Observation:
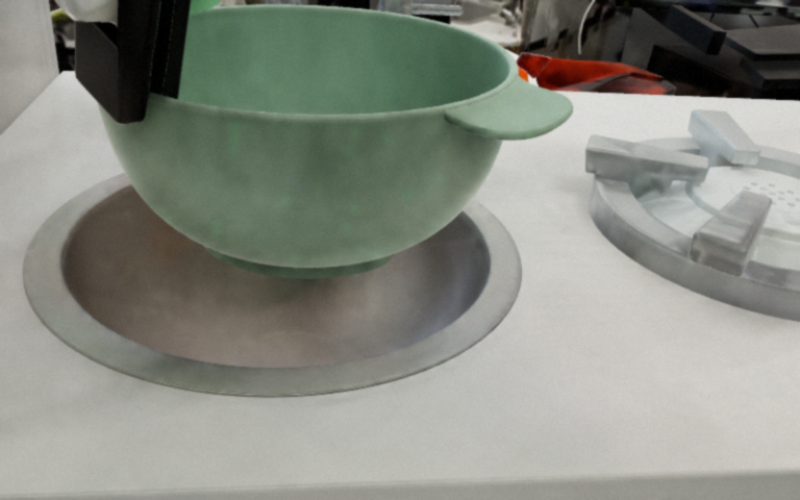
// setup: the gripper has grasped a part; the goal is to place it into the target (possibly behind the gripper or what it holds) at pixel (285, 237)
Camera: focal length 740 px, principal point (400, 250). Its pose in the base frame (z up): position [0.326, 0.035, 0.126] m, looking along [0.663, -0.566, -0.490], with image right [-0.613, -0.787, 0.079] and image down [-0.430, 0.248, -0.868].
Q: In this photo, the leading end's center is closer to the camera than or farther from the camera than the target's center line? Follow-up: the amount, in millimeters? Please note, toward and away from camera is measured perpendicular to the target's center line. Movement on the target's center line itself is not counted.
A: closer, 14.6 mm
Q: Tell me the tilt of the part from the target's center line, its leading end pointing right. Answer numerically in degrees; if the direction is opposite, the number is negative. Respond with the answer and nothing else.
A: +1
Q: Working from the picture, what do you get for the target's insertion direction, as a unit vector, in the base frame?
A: [0.00, 0.00, -1.00]
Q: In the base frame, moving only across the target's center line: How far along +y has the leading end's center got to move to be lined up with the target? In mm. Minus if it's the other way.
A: -0.9
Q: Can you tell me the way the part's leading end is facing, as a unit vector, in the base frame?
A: [-0.02, -0.02, -1.00]
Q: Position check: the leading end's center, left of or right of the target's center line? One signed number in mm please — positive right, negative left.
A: +7.8
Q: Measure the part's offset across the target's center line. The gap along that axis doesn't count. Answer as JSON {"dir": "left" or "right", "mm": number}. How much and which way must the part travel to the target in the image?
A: {"dir": "left", "mm": 7.8}
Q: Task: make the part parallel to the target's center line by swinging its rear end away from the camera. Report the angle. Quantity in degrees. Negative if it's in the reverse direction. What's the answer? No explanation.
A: -1
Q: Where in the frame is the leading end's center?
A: (309, 221)
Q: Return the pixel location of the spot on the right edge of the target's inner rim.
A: (486, 240)
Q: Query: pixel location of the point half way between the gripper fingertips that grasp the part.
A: (125, 101)
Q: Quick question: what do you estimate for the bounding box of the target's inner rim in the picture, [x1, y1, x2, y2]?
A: [64, 157, 490, 366]
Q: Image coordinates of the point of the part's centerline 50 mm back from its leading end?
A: (308, 68)
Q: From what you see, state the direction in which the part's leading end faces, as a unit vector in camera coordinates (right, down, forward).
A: [-0.05, 0.87, 0.48]
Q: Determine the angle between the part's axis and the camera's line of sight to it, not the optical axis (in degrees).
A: 63°
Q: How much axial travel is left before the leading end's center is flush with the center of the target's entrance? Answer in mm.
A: 14.0 mm
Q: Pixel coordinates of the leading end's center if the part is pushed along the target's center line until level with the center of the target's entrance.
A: (308, 258)
